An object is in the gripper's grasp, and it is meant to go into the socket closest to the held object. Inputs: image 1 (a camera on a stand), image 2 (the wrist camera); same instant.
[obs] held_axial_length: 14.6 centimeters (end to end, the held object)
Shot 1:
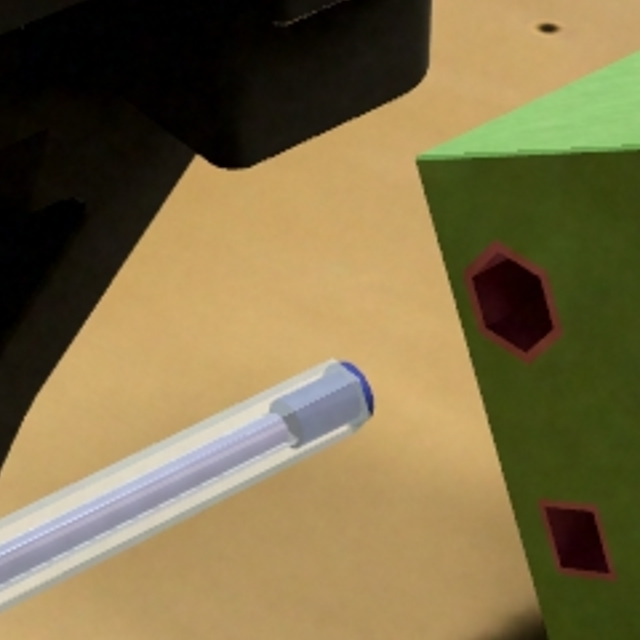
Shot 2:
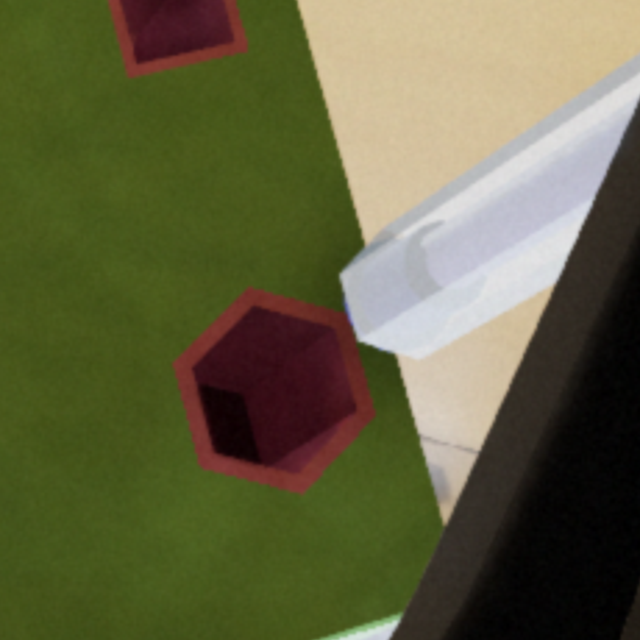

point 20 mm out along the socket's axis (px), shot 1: (377, 374)
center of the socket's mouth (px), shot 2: (275, 389)

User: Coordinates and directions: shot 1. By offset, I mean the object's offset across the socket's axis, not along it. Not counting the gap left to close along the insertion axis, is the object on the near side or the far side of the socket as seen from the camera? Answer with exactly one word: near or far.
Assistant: far

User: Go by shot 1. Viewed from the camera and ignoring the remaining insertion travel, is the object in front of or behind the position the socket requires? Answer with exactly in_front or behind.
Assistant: behind
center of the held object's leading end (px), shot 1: (354, 386)
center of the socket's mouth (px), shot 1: (512, 302)
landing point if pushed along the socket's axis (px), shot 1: (499, 308)

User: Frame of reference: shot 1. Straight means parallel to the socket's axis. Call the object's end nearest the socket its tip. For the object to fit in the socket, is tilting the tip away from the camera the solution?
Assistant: Yes

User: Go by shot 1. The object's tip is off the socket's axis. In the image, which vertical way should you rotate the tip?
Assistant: Up
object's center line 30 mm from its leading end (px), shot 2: (592, 181)
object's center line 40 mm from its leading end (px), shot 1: (25, 549)
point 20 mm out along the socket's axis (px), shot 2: (357, 330)
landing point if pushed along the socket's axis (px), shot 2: (302, 370)
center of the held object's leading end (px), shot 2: (393, 305)

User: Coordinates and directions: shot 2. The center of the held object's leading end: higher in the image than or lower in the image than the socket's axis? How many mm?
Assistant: higher, 1.3 mm

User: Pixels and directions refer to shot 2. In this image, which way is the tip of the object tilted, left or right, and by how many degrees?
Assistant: Left, 4.2 degrees

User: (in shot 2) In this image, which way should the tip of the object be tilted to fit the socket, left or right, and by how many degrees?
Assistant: Right, 4.2 degrees

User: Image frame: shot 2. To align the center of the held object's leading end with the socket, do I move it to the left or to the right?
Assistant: left

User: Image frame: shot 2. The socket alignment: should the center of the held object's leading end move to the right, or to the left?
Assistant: left
